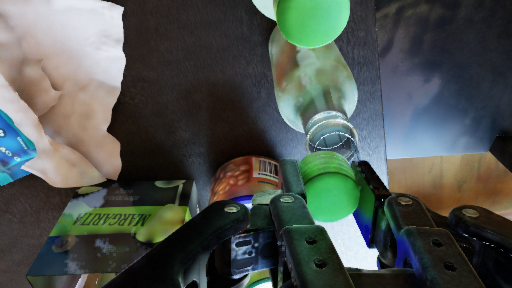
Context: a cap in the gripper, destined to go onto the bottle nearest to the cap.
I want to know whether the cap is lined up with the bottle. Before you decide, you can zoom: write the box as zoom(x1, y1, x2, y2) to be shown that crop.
zoom(260, 110, 390, 240)
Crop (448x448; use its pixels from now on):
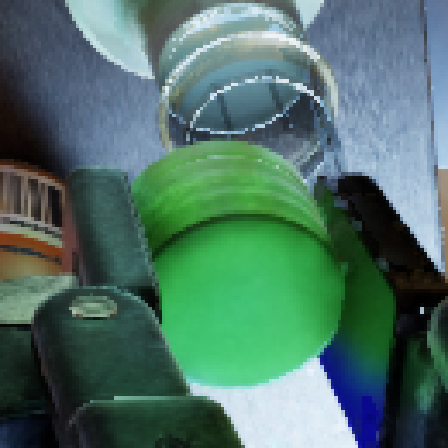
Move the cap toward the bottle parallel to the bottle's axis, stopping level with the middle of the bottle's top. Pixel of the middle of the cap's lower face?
(208, 205)
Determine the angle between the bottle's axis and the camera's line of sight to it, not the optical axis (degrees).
39
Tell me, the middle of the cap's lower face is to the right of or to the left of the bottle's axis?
left
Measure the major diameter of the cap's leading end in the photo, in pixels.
203
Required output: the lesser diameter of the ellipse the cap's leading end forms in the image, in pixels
169
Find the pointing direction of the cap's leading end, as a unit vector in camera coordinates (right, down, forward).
[0.00, -0.45, 0.89]
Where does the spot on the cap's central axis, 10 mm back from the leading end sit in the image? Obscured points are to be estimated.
(227, 270)
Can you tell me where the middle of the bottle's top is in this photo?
(273, 189)
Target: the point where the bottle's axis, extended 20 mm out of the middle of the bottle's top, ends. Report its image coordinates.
(308, 292)
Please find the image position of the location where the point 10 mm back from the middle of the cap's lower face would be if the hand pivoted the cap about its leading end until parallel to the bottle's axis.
(228, 278)
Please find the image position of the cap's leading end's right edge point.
(313, 198)
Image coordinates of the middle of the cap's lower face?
(214, 226)
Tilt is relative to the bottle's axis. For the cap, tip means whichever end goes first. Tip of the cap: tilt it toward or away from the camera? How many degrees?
Toward, 7°
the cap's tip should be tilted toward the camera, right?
yes
